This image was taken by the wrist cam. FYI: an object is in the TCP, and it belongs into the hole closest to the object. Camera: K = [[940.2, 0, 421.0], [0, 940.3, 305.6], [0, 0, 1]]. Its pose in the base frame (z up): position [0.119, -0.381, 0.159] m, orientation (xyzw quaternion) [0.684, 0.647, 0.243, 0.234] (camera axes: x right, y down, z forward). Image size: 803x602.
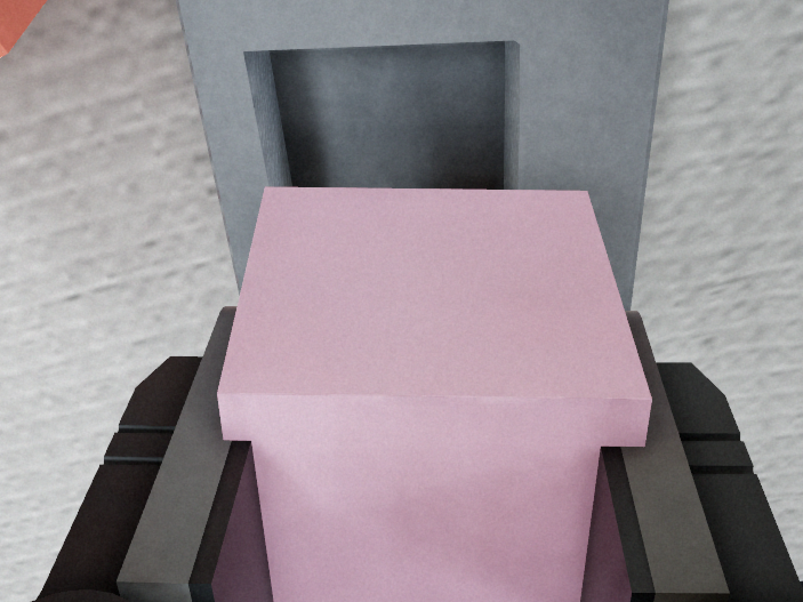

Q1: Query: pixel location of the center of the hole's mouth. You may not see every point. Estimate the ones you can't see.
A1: [391, 165]
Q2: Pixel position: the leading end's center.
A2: [429, 322]
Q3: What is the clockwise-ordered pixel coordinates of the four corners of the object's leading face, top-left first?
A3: [265, 186], [592, 185], [568, 436], [295, 435]
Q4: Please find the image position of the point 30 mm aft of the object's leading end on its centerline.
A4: [423, 509]
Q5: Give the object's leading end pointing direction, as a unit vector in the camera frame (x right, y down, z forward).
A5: [0.02, -0.56, 0.83]
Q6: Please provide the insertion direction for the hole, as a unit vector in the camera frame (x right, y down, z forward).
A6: [-0.03, -0.63, 0.77]
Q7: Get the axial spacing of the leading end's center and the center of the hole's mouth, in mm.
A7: 34.9 mm
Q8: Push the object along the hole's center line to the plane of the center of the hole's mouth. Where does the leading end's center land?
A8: [421, 168]
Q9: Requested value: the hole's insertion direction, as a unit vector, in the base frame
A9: [0.00, 0.00, -1.00]
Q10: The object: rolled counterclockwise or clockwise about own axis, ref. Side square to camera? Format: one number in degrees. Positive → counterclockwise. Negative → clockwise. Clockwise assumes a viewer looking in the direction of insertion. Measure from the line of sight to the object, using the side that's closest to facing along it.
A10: 2
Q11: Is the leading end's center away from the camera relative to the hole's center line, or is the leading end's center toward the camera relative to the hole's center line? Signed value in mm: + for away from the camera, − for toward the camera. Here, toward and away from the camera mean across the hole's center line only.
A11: 0.5
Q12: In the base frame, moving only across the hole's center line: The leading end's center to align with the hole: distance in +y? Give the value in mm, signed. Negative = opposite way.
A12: -4.3
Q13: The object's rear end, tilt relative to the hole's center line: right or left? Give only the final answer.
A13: left
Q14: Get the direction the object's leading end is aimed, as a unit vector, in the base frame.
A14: [0.10, 0.05, -0.99]
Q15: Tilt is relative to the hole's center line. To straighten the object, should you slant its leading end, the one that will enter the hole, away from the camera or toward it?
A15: toward
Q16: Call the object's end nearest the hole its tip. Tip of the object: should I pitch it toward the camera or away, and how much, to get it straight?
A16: Toward, 6°
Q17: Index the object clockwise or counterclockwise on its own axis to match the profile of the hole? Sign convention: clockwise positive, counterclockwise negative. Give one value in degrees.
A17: -2
